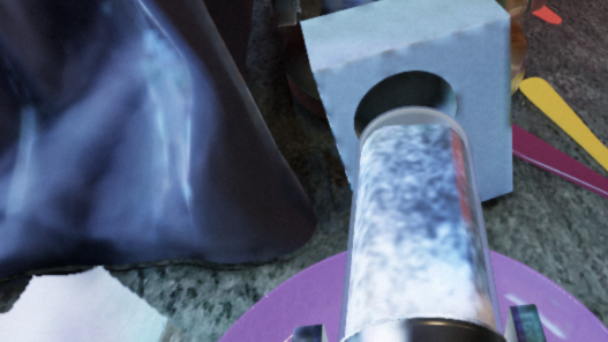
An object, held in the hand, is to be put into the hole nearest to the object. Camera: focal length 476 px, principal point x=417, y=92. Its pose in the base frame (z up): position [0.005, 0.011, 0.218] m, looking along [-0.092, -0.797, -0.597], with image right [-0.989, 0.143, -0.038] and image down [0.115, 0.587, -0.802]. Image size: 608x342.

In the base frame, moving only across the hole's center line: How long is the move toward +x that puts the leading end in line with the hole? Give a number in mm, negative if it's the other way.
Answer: -5.7
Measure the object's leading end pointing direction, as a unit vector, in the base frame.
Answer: [-0.11, -0.99, 0.00]
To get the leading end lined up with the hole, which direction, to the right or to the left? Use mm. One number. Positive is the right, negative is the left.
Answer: 2.4
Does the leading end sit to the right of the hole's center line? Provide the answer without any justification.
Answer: no
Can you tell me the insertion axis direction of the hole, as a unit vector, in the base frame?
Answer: [0.16, -0.99, 0.00]
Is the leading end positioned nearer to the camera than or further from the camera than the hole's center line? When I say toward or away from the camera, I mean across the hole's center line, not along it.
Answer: nearer
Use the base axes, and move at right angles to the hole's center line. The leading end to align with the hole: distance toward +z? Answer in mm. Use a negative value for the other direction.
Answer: -11.7
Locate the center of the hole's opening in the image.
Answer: x=406, y=116
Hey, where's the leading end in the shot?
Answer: x=413, y=146
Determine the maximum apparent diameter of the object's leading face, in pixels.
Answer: 108
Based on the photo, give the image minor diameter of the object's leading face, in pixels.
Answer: 80
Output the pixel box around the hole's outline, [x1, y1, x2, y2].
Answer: [353, 70, 456, 156]
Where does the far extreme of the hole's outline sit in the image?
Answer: x=422, y=150
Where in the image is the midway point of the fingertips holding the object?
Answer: x=416, y=323
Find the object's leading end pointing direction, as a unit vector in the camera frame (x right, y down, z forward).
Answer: [-0.03, -0.60, 0.80]
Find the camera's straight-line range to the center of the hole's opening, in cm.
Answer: 21.6 cm
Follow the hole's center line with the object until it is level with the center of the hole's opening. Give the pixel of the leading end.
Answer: x=392, y=98
